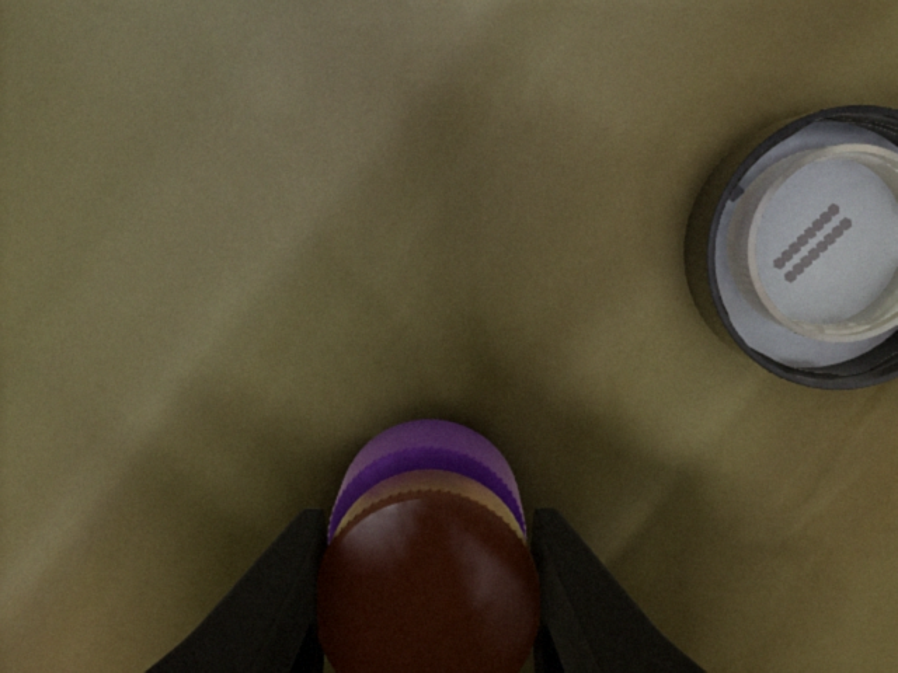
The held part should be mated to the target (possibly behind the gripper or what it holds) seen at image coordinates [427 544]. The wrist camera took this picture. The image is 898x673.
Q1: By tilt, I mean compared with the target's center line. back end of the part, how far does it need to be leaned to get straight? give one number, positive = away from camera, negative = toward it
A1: +10°
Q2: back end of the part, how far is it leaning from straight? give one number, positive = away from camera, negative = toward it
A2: -10°
